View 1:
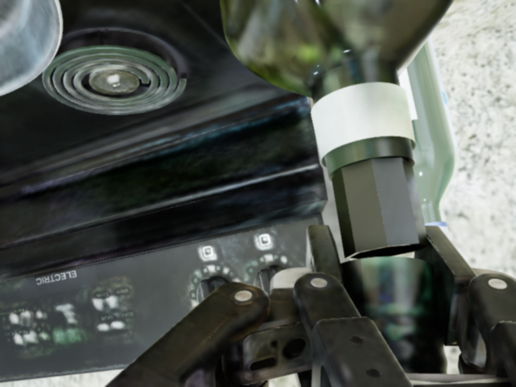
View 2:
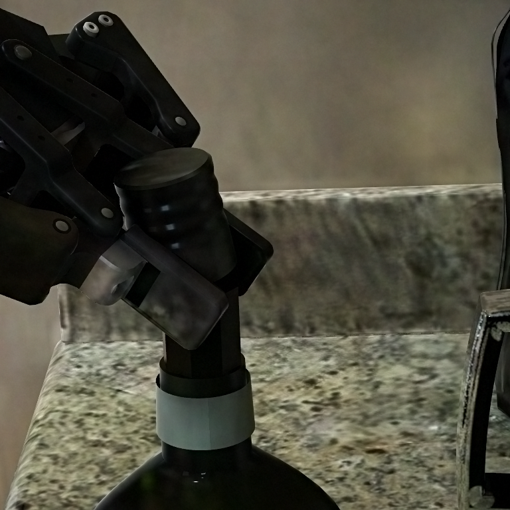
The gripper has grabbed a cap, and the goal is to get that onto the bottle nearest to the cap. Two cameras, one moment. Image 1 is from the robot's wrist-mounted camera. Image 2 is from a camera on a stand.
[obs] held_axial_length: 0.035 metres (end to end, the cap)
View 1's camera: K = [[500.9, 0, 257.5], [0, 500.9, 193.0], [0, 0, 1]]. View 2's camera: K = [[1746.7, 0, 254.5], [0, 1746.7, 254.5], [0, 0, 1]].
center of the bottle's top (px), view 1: (386, 252)
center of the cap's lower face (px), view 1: (380, 271)
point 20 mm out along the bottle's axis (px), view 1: (398, 319)
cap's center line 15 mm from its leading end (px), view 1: (385, 322)
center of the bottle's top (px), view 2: (198, 284)
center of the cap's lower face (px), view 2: (189, 270)
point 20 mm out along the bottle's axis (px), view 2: (195, 224)
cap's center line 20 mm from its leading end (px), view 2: (173, 212)
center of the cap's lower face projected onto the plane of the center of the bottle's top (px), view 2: (190, 287)
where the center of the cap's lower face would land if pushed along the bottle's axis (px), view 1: (377, 252)
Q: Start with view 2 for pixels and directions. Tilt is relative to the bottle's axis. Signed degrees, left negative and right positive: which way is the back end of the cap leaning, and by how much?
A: -11°
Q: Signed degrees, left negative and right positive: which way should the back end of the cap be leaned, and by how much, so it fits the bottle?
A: +11°
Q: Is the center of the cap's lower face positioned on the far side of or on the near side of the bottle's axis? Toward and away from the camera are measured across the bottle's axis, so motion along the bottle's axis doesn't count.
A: near side
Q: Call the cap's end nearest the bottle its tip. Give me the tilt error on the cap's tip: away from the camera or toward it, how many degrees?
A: Away from the camera, 3°
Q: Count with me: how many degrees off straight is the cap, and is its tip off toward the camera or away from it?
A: 3 degrees, away from the camera.
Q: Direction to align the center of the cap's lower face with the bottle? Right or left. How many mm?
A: 2.7 mm right
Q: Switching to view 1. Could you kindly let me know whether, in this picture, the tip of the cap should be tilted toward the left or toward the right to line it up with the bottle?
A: The tip should be tilted toward the left.
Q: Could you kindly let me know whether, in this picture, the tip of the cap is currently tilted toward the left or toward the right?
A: The tip is tilted toward the right.
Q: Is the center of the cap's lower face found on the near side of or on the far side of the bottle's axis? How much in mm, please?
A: 2.1 mm to the near side
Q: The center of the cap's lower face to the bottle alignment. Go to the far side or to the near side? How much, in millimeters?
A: 2.1 mm to the far side
